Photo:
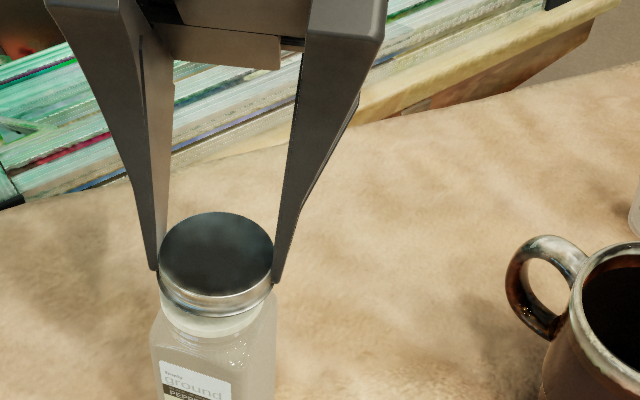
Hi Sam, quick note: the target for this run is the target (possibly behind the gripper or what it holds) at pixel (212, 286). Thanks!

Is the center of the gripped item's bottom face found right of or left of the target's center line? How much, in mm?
2 mm right
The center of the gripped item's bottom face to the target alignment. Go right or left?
Left
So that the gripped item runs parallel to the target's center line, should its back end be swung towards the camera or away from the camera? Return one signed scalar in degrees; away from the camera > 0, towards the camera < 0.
-4
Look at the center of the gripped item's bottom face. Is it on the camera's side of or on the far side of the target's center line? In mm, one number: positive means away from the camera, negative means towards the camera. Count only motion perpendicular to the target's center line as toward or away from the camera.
4
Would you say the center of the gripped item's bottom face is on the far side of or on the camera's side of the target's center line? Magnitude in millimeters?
4 mm to the far side
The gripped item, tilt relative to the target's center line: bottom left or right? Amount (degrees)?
2° left
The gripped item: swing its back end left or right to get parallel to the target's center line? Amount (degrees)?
2° left
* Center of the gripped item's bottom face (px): (216, 271)
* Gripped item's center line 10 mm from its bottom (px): (217, 253)
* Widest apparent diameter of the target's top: 106 px
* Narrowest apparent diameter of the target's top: 85 px
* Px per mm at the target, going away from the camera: 2.2
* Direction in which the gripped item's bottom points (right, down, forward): [-0.09, 0.71, 0.70]
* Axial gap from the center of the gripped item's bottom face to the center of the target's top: 5 mm
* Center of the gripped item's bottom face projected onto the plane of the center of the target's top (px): (217, 278)
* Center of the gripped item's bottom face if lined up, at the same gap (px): (211, 279)
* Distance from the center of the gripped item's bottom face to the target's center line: 4 mm
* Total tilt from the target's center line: 5°
